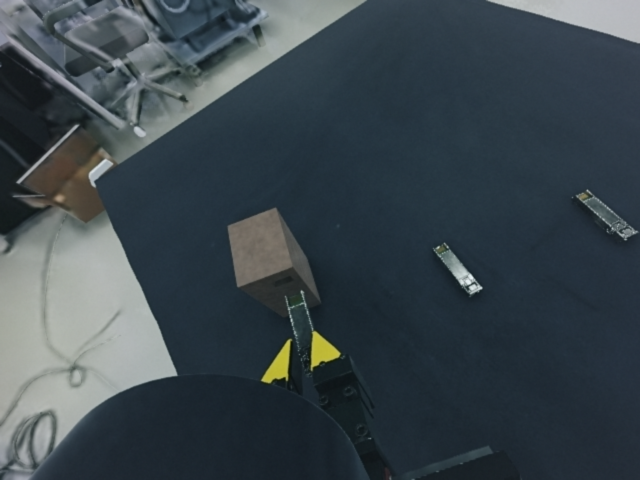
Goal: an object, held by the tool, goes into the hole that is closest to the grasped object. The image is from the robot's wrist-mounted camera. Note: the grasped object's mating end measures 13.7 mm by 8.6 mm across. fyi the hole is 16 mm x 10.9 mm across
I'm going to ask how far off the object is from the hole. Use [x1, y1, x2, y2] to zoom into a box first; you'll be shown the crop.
[240, 250, 360, 370]
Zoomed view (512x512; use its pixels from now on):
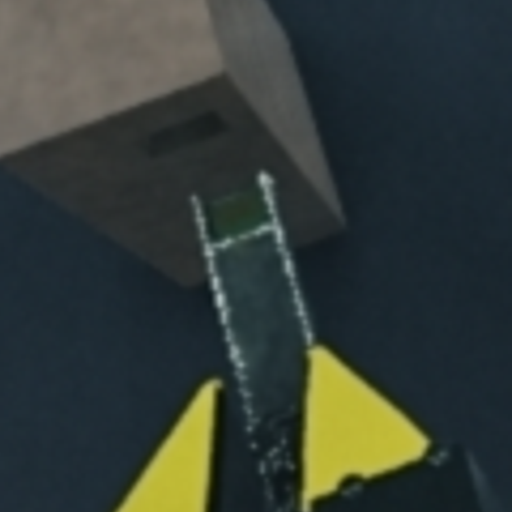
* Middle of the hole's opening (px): [182, 135]
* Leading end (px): [233, 189]
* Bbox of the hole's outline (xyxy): [131, 109, 232, 159]
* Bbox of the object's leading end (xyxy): [190, 167, 275, 210]
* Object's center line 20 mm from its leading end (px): [262, 296]
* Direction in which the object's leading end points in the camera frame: [-0.29, -0.80, 0.53]
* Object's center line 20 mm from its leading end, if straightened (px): [262, 298]
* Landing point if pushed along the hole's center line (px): [216, 124]

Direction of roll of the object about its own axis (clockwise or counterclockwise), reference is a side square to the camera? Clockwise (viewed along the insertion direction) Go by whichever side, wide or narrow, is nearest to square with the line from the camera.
Counterclockwise

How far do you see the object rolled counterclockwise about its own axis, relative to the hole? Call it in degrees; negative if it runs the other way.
-1
